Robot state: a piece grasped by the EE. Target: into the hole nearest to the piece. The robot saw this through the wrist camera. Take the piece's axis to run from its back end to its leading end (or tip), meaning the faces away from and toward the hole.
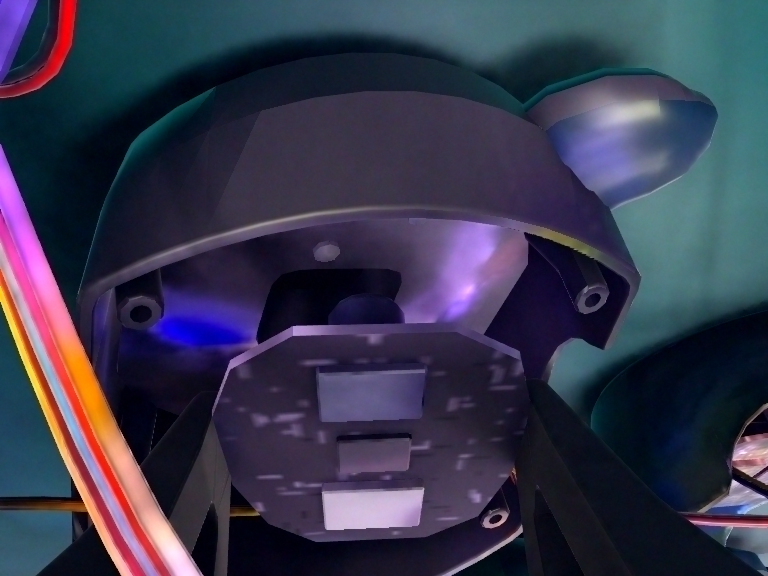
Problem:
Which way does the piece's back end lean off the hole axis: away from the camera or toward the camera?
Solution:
toward
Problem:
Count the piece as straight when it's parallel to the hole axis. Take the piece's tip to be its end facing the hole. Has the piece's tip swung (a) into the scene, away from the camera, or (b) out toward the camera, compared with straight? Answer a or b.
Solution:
a
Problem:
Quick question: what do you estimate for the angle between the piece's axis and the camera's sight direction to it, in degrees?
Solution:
56°
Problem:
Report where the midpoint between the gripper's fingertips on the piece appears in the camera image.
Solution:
(372, 418)
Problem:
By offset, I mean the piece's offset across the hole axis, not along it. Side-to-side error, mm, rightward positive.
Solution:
5.7 mm
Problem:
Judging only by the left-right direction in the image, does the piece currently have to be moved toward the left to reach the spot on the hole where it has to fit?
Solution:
Yes
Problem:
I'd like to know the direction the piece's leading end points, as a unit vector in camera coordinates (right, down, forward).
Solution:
[-0.05, -0.81, 0.58]
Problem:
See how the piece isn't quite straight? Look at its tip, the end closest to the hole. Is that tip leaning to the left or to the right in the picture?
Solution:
Right
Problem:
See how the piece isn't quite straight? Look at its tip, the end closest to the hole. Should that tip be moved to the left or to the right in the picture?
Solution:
Left
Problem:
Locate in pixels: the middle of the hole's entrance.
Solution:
(328, 310)
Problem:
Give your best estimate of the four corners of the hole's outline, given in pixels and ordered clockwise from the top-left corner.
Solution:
(275, 269), (409, 267), (372, 345), (250, 351)
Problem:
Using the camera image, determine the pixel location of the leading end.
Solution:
(365, 311)
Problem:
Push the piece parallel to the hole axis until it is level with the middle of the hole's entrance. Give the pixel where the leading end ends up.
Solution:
(363, 302)
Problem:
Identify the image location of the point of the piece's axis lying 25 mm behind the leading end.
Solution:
(373, 458)
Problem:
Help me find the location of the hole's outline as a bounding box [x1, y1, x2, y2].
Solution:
[250, 267, 409, 351]
